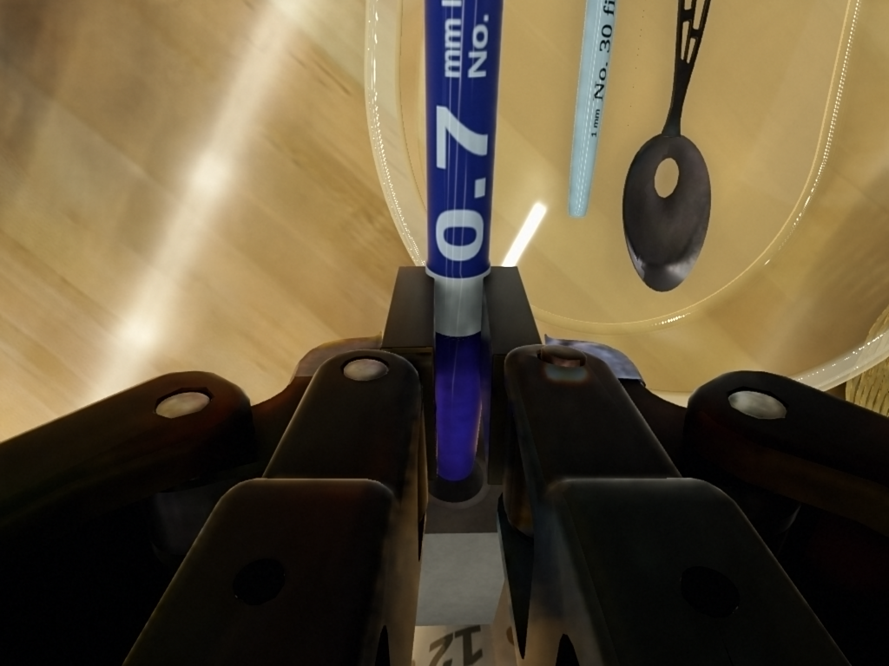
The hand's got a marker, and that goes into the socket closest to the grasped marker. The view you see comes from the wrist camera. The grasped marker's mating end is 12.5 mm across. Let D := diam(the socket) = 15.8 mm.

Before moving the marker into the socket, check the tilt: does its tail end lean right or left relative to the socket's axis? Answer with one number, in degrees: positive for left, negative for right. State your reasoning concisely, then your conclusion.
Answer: Leading end at (453, 465)
50 mm back along its center line: (457, 292)
If it were straight, that would be at (475, 292)
The difference has a component of 17.9 px left
At about 5.25 px/mm, that's 17.9 / 5.25 = 3.4 mm
Its tail end leans asin(3.4 / 50) = 4° that way, so its leading end points right
So: 4
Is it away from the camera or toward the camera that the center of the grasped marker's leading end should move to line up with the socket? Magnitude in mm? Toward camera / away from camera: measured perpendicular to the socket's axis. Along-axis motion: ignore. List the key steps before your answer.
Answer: Leading end at (453, 465), socket at (452, 475)
Gap along the axis ≈ 3.2 mm
Pushed straight in, it lands at (452, 473)
Its miss has a component of 2.1 px away from the camera
Scale that way ≈ 3.21 px/mm
Offset = 2.1 / 3.21 = 0.7 mm
So: 0.7 mm toward
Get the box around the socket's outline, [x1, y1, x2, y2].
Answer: [420, 451, 483, 502]
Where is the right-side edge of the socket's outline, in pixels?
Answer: (483, 480)
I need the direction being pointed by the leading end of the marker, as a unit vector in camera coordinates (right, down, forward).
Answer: [0.00, 0.81, 0.58]
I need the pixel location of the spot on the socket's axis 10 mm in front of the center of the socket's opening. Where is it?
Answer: (455, 448)
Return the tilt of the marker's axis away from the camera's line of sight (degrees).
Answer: 40
